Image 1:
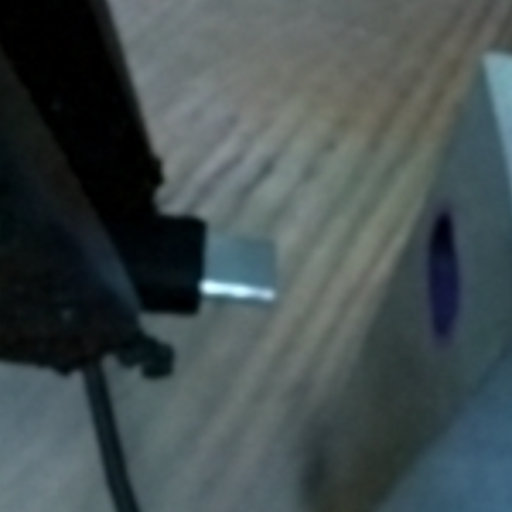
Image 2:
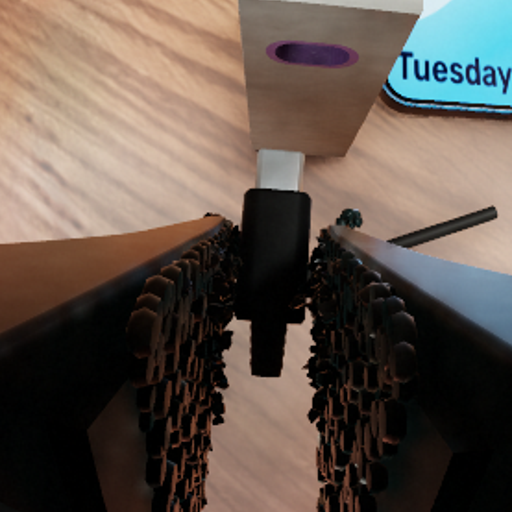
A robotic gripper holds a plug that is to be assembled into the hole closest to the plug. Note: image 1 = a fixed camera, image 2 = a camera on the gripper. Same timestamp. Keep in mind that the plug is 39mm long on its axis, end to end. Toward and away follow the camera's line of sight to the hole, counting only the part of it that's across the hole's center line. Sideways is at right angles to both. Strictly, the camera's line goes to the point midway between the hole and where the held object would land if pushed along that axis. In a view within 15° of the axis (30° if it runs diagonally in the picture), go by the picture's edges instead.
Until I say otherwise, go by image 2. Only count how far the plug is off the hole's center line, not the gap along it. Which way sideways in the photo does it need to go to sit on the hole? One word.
right
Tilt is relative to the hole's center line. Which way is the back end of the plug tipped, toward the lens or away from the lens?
Toward the lens
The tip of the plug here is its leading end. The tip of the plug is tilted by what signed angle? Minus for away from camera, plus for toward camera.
-3.9°
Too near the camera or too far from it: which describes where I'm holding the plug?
Too far from it.
